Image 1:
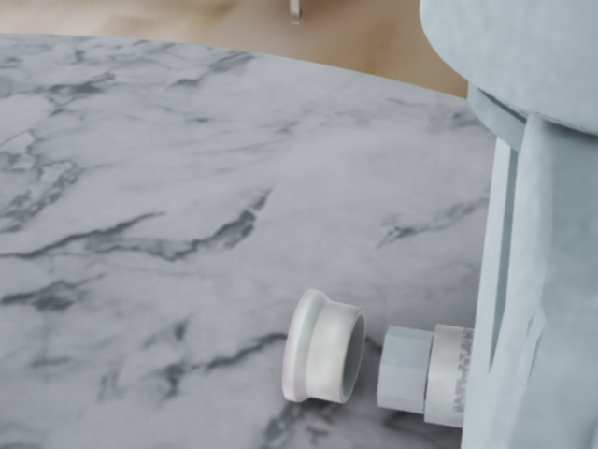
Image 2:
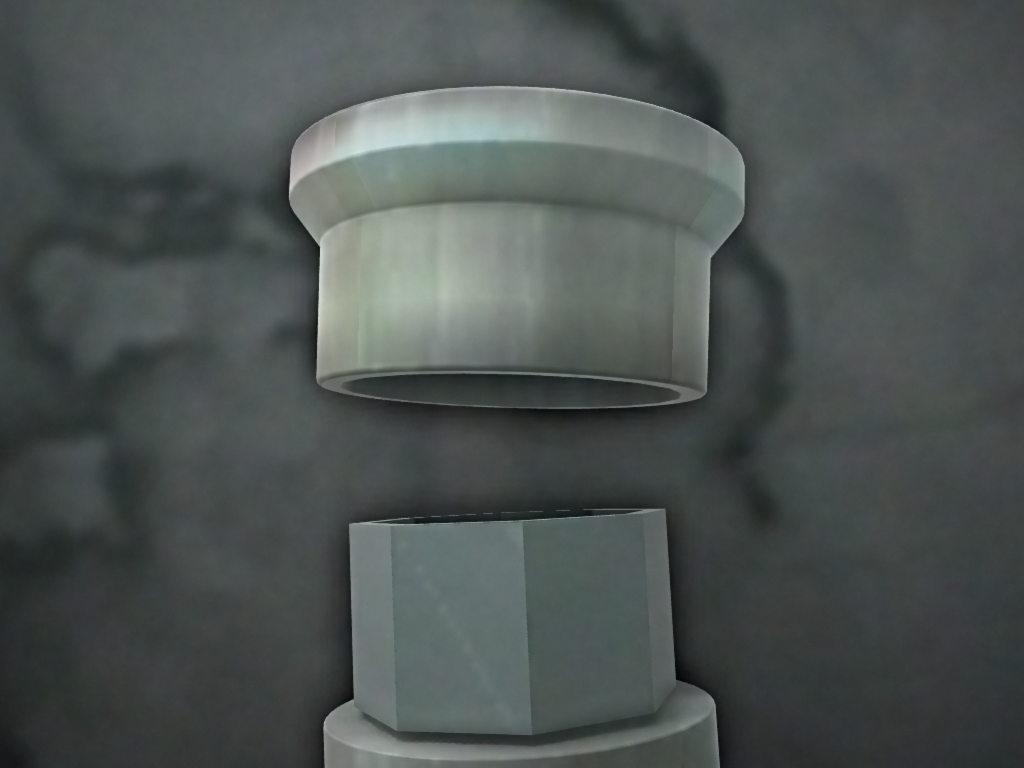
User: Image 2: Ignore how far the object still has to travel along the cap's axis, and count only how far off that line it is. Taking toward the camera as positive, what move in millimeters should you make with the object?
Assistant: 1.6 mm
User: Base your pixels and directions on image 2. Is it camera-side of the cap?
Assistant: No.
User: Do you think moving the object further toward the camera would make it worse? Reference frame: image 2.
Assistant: No
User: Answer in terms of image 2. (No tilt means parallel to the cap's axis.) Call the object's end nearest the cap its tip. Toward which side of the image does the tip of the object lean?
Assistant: Left
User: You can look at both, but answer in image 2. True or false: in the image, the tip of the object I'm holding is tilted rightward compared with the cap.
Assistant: False
